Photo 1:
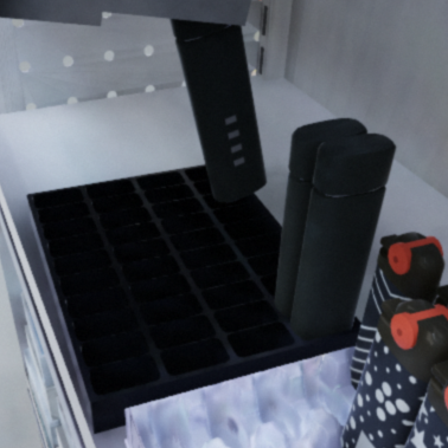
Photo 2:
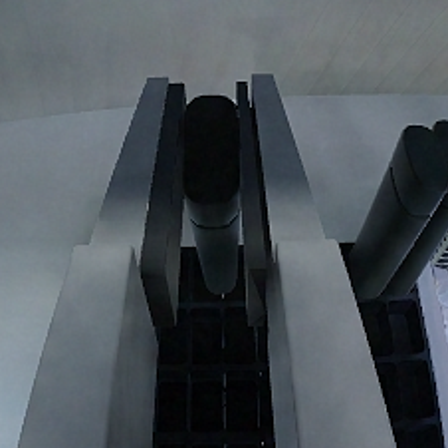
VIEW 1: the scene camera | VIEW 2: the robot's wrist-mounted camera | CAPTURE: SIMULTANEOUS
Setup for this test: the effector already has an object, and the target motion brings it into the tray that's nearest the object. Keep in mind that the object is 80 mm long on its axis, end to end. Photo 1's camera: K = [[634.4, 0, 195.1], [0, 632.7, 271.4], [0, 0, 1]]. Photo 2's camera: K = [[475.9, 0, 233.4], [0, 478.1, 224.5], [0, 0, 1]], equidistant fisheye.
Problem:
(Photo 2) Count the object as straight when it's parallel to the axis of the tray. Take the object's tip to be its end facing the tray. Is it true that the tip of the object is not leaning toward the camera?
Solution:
Yes

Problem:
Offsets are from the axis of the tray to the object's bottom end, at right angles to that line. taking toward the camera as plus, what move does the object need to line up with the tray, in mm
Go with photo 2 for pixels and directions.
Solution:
-3 mm

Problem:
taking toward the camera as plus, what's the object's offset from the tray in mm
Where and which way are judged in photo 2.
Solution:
+3 mm
